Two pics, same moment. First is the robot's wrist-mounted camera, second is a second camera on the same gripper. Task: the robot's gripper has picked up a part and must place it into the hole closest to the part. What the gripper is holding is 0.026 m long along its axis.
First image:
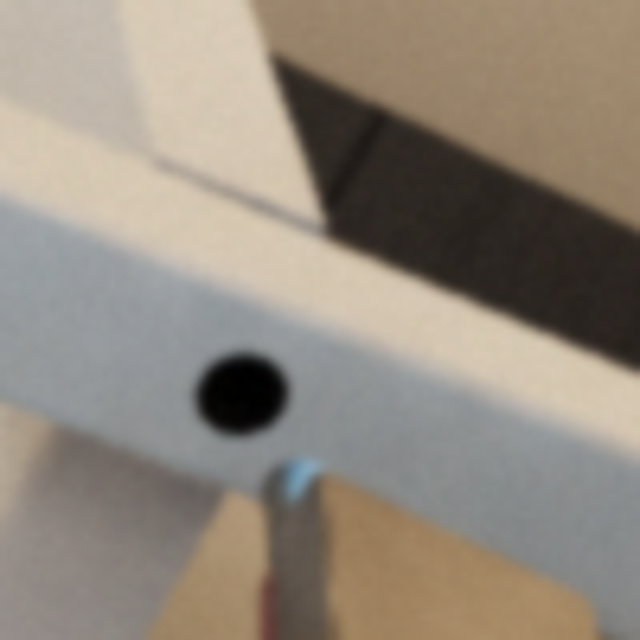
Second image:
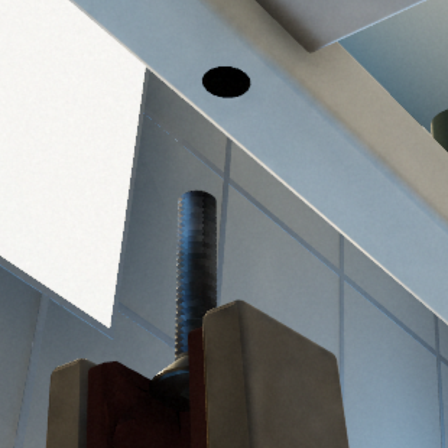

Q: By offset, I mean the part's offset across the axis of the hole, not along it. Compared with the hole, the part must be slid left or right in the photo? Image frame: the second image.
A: Right
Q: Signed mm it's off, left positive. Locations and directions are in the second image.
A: 2 mm
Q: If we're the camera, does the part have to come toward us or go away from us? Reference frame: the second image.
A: toward us
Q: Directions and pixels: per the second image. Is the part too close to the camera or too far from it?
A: Too far
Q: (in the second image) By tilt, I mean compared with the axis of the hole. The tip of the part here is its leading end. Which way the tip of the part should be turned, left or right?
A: It should be turned to the right.
